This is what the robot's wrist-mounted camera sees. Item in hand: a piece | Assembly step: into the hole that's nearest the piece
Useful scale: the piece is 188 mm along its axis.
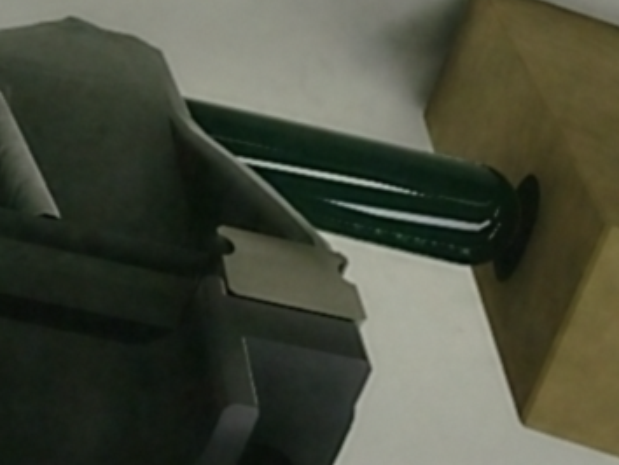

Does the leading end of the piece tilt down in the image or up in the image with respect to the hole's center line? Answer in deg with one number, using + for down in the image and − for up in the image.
-4

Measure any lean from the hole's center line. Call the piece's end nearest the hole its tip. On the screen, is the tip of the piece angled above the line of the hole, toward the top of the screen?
Yes

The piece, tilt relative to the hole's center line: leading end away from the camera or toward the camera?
Away

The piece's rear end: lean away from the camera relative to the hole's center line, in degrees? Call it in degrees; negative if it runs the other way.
-9

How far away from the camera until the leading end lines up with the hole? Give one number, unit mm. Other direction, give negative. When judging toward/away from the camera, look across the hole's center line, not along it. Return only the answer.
0.0
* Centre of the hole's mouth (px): [516, 227]
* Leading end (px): [512, 224]
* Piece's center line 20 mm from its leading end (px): [380, 192]
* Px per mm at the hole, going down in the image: 7.5

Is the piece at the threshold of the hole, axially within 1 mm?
Yes
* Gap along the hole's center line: 0.6 mm
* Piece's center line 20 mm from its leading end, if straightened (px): [375, 180]
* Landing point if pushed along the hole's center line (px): [516, 226]
